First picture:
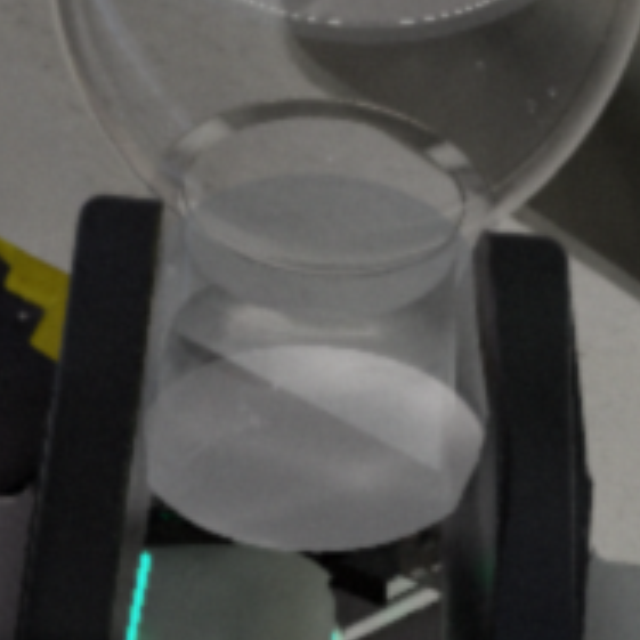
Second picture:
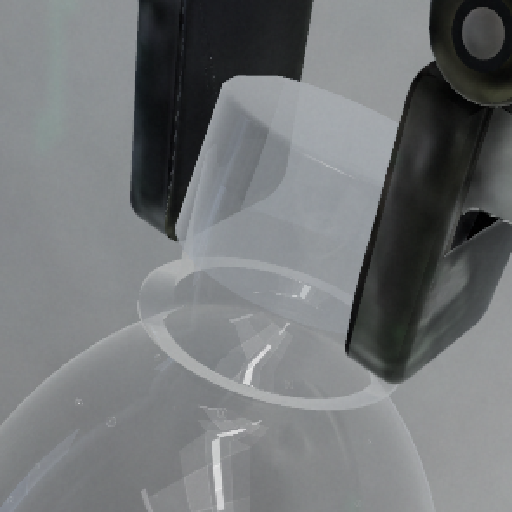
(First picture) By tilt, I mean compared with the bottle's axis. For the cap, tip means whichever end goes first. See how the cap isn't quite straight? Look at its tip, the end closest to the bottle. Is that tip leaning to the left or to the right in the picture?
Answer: Left

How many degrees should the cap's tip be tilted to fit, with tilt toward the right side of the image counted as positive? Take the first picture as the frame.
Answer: 3°

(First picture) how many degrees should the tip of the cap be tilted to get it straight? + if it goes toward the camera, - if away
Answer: +5°

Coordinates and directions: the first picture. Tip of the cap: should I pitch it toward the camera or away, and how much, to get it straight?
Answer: Toward, 5°

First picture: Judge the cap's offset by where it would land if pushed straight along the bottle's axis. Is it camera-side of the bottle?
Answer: Yes.
